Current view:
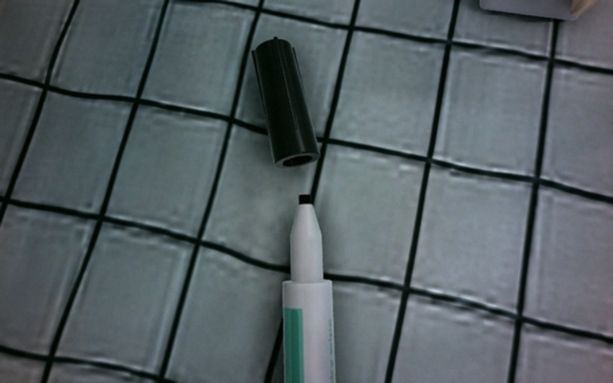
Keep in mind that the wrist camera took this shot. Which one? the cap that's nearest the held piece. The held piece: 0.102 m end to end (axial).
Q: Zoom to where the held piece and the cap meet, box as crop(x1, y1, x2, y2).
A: crop(240, 130, 400, 290)
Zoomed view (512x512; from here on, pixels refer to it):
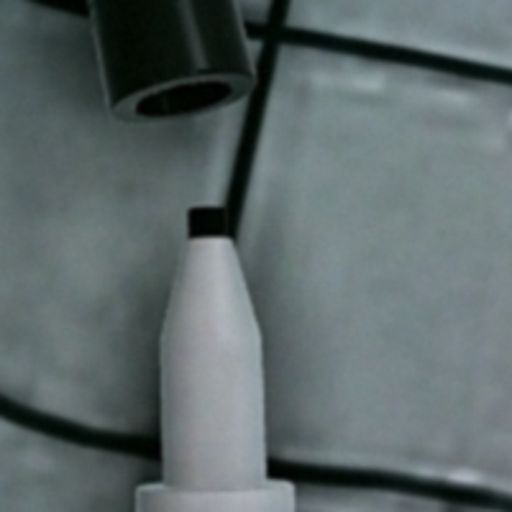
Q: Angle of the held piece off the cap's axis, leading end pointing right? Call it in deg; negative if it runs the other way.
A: 11
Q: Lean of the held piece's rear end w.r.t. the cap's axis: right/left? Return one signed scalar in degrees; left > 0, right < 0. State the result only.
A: 11
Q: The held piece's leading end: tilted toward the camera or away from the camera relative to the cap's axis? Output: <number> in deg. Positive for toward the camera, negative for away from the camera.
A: 2
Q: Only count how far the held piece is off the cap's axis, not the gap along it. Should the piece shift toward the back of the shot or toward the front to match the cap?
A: Toward the back
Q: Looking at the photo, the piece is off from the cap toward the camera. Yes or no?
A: Yes
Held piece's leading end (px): (207, 209)
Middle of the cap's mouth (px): (183, 99)
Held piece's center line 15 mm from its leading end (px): (211, 358)
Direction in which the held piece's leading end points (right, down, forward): [-0.03, -0.99, 0.16]
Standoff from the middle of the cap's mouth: 12.2 mm
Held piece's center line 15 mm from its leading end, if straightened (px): (239, 355)
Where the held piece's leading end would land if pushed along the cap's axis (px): (182, 95)
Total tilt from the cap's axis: 11°
